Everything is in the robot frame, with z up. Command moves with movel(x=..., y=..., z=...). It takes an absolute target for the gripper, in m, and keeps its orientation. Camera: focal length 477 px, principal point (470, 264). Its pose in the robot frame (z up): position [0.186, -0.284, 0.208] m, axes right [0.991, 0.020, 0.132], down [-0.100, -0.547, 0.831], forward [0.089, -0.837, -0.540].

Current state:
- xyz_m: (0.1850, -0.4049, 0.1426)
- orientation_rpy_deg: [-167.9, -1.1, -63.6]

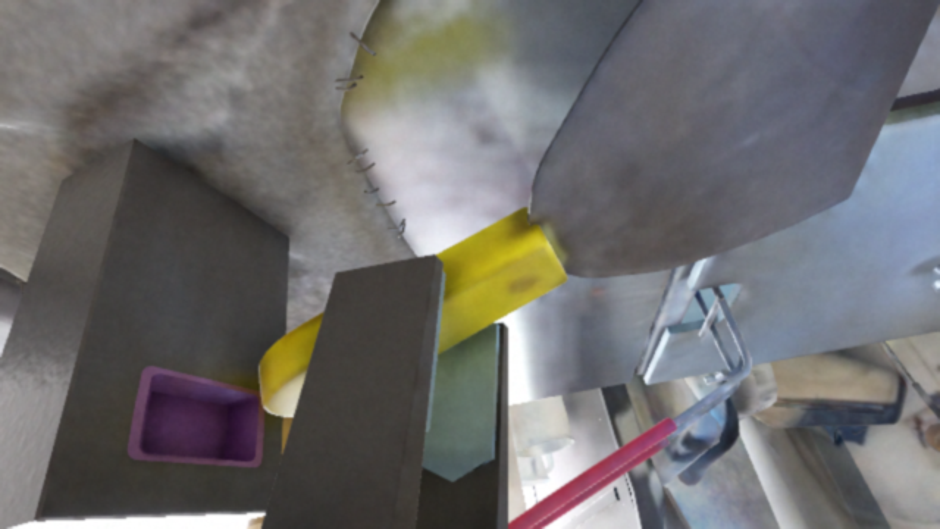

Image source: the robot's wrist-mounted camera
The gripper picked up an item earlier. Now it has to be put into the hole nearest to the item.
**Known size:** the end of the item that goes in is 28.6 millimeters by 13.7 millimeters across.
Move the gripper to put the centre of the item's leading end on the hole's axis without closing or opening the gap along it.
movel(x=0.1761, y=-0.3866, z=0.1532)
